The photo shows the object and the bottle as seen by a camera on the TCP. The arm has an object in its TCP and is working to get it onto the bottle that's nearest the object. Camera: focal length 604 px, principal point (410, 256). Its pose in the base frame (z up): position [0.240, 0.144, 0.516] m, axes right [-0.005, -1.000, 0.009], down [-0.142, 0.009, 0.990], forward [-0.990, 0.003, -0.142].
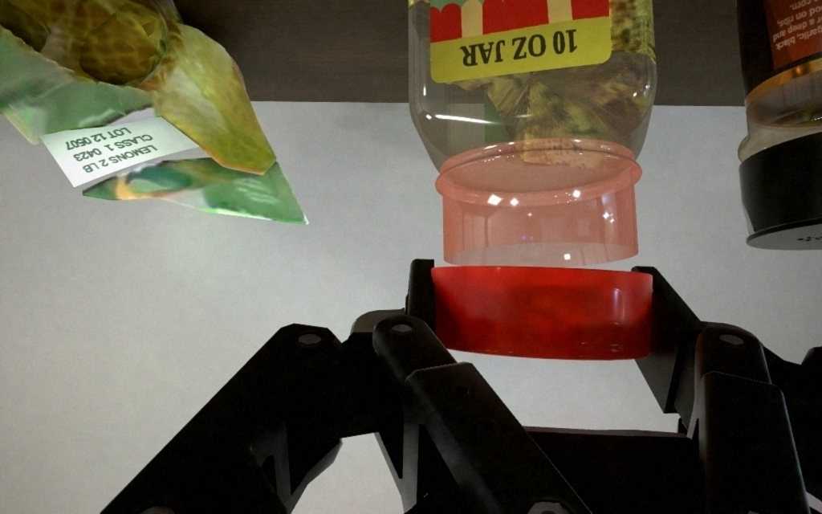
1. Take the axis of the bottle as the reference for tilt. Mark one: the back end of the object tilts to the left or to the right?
left
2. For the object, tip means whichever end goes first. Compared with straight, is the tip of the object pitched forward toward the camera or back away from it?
The tip is pitched forward toward the camera.
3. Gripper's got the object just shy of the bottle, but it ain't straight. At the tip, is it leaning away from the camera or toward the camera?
Toward
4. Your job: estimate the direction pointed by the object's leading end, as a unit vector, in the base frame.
[0.08, -0.05, -1.00]
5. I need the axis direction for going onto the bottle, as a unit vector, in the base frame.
[0.00, 0.00, -1.00]
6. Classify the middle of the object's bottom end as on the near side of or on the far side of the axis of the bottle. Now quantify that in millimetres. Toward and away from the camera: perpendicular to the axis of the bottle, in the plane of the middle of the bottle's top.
2.8 mm to the far side
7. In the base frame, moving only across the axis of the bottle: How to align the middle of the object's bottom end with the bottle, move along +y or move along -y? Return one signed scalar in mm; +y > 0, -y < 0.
0.4
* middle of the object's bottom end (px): (537, 271)
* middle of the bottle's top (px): (535, 186)
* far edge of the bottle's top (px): (535, 208)
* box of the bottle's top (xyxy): [434, 155, 642, 209]
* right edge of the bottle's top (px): (642, 180)
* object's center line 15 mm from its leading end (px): (536, 330)
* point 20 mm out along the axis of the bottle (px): (538, 263)
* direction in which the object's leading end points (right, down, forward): [0.04, -1.00, 0.06]
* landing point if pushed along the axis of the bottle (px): (534, 189)
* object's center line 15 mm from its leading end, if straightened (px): (539, 330)
